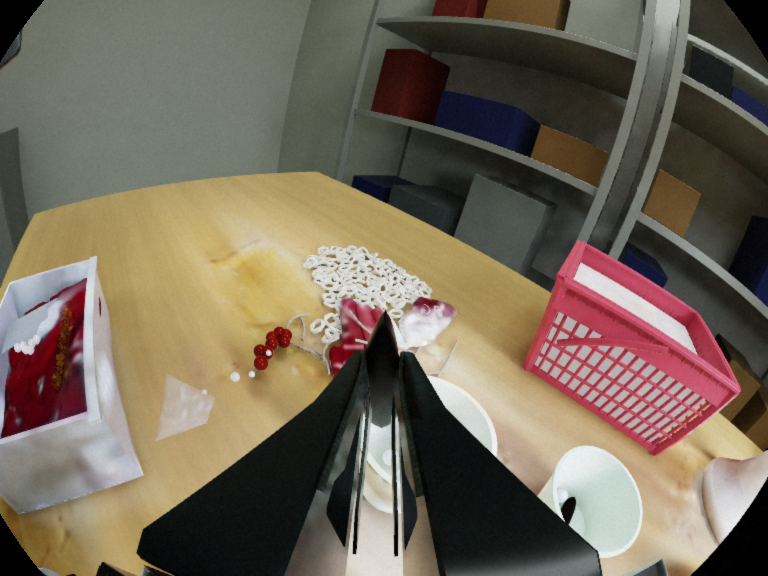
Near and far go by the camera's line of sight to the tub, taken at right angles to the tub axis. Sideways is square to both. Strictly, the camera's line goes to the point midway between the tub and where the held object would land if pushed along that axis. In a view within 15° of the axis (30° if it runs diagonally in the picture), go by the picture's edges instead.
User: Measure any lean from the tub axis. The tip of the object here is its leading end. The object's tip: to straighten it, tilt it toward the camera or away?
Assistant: Toward, by 16°.
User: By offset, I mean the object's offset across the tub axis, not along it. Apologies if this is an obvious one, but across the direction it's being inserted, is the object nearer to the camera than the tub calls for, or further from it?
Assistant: nearer
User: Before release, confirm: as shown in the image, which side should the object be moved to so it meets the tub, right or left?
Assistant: Right
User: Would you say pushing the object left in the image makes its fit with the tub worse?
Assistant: Yes
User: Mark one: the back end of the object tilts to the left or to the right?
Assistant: left
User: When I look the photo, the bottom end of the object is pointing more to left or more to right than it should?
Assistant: right
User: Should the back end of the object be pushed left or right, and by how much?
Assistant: Right, 6°
